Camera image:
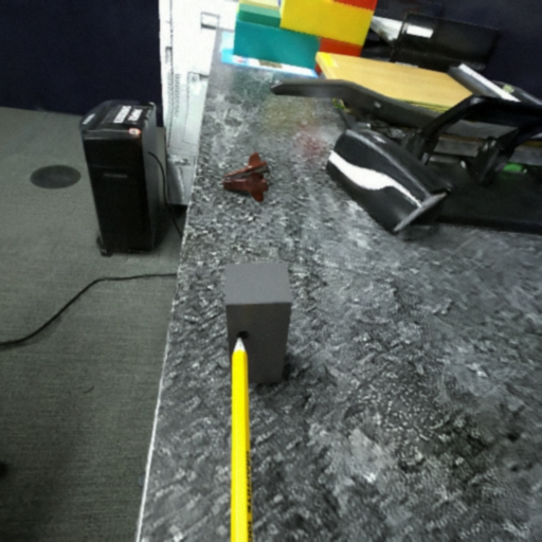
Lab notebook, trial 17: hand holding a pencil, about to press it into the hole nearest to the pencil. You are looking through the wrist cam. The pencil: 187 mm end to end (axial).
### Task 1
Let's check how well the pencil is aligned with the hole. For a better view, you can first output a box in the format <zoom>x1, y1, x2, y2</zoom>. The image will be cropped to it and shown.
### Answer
<zoom>200, 300, 310, 410</zoom>
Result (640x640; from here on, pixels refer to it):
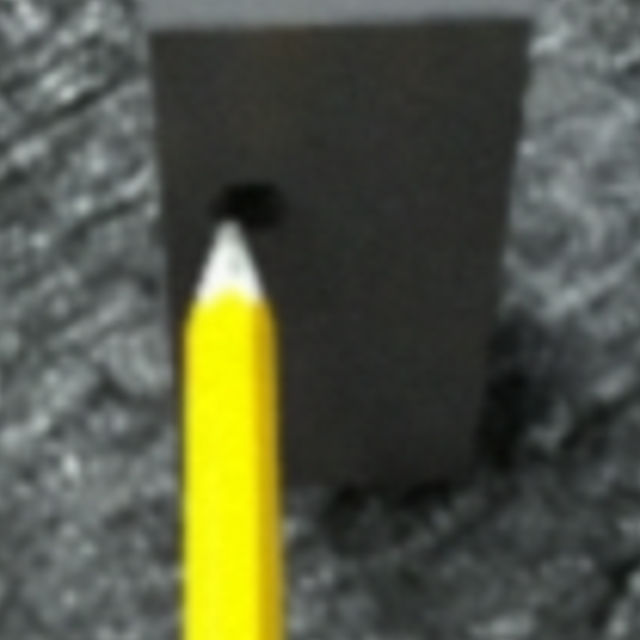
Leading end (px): x=229, y=226
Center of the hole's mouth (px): x=250, y=208
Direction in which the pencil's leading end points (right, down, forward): [-0.08, -0.64, 0.76]
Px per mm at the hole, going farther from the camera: 5.9
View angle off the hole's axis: 56 degrees
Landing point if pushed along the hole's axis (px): x=228, y=183

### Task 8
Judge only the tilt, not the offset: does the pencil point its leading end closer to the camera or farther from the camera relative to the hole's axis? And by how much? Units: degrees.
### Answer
Farther, 5 degrees

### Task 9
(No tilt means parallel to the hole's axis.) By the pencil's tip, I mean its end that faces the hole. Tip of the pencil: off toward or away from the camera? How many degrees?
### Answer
Away, 5°

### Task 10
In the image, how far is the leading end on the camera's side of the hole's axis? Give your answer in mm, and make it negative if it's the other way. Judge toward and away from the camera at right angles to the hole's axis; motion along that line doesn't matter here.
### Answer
4.3

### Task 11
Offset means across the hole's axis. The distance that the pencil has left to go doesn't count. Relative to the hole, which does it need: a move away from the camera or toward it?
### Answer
away

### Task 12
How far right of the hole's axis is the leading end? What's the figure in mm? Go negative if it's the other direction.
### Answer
-2.0

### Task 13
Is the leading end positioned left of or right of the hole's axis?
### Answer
Left
